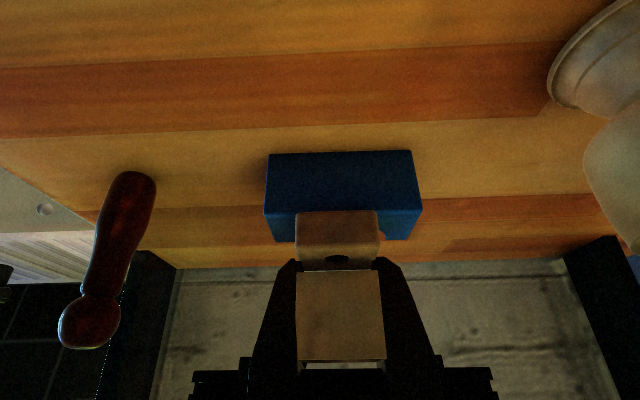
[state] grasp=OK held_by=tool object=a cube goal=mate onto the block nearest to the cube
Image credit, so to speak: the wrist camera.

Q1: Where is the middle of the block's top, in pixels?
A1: (337, 260)
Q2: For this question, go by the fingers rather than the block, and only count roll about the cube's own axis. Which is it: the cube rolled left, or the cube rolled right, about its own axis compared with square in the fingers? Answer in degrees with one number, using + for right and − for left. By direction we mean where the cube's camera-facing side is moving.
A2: 0
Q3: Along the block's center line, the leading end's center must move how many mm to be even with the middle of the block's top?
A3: 5.5 mm
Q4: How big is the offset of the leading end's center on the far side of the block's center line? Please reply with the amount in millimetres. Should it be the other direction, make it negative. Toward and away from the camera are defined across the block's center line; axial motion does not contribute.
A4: 9.8
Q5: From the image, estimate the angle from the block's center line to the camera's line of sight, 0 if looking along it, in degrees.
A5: 72 degrees
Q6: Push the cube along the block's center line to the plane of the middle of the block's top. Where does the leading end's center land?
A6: (336, 268)
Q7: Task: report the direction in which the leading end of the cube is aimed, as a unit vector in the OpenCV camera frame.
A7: [-0.01, -0.87, 0.49]
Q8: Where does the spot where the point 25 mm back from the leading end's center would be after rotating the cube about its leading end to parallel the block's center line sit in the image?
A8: (340, 350)
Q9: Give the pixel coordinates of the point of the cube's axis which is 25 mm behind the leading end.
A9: (340, 350)
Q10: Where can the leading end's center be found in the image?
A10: (337, 281)
